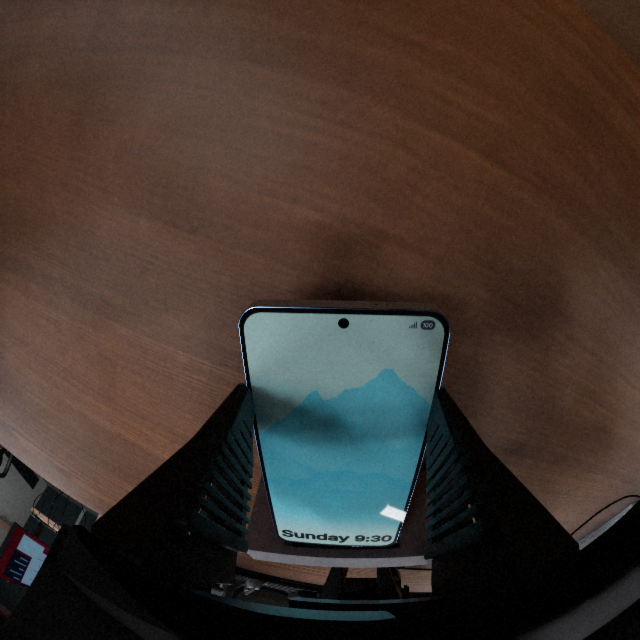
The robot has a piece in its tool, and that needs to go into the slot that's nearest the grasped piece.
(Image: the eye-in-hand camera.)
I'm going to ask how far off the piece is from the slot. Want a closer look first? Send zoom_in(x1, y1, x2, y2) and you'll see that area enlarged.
zoom_in(130, 270, 490, 630)
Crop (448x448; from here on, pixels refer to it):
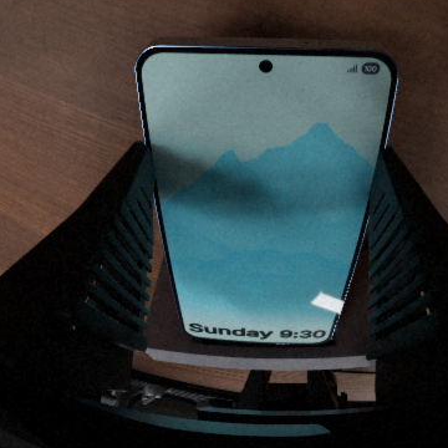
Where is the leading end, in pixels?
(256, 337)
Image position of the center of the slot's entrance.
(263, 338)
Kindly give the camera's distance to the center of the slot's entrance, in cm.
21.1 cm
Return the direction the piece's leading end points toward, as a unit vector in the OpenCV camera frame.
[0.01, 0.93, 0.37]
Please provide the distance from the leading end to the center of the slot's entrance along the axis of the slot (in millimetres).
8.4 mm
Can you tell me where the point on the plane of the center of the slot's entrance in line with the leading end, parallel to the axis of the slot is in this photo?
(258, 342)
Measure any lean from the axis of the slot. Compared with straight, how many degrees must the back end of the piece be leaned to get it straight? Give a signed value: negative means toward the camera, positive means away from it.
-6°
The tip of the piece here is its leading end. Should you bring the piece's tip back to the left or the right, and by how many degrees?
The right, 12°
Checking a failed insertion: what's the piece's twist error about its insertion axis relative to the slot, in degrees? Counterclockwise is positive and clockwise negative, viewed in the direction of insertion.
2°
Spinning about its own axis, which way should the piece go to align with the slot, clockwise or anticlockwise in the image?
It should go clockwise.
